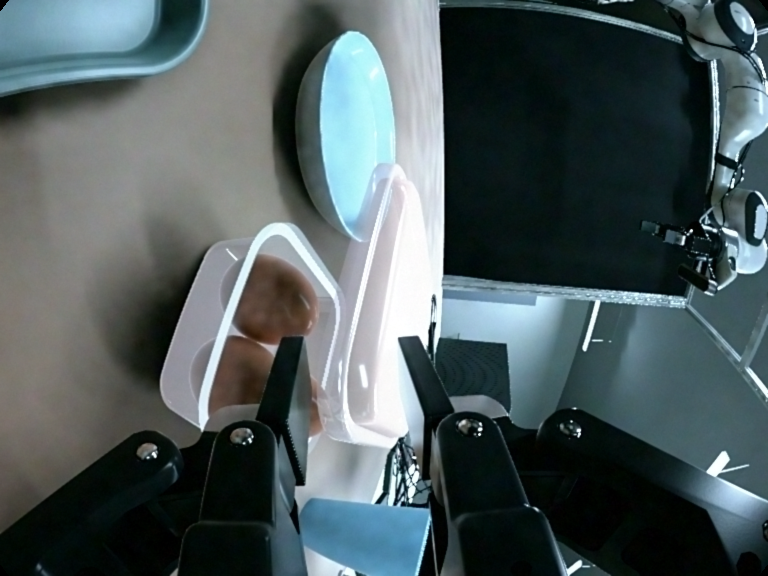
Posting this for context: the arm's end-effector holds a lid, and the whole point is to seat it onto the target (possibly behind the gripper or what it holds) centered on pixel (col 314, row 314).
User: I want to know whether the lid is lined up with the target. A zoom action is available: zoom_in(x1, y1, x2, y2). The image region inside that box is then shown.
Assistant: zoom_in(180, 120, 560, 500)
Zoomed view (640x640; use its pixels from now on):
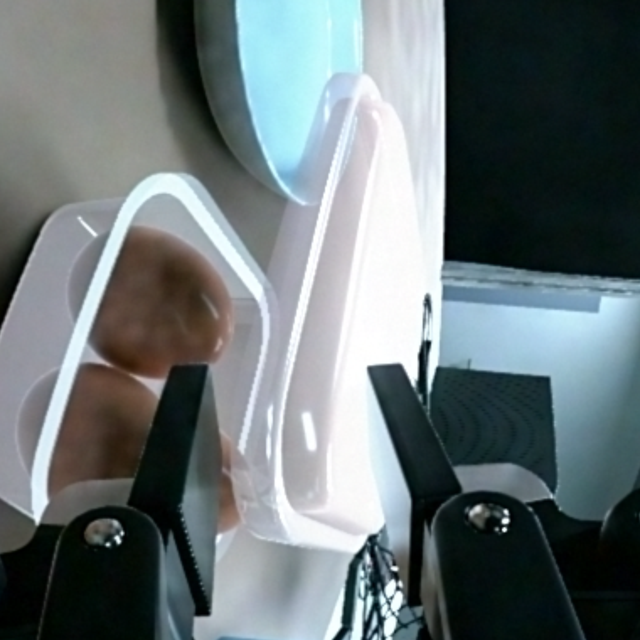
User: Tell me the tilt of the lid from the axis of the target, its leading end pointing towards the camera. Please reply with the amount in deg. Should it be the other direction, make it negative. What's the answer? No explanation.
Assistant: 0
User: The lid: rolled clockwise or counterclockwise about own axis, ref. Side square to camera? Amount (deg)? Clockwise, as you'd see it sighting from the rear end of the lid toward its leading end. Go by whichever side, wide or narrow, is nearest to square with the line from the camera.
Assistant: Clockwise, 23°
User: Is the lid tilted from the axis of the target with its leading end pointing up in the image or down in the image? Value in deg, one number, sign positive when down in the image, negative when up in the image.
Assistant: +1
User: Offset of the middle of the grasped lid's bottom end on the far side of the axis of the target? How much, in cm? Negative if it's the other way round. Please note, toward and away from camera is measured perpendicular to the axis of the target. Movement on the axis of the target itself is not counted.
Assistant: +0.27
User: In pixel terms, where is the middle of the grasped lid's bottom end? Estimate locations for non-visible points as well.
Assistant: (345, 339)
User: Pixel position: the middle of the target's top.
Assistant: (227, 327)
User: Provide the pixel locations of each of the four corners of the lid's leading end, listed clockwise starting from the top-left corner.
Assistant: (341, 30), (397, 271), (348, 555), (201, 524)
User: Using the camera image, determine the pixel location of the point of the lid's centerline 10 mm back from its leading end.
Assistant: (385, 342)
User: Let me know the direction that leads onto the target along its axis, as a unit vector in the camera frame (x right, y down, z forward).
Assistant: [-0.96, -0.08, 0.26]
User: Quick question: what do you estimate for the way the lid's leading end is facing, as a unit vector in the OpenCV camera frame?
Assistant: [-0.96, -0.06, 0.26]
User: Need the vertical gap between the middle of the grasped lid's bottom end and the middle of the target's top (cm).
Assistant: 3.07 cm
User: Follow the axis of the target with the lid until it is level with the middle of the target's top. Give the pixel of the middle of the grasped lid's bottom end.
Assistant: (231, 326)
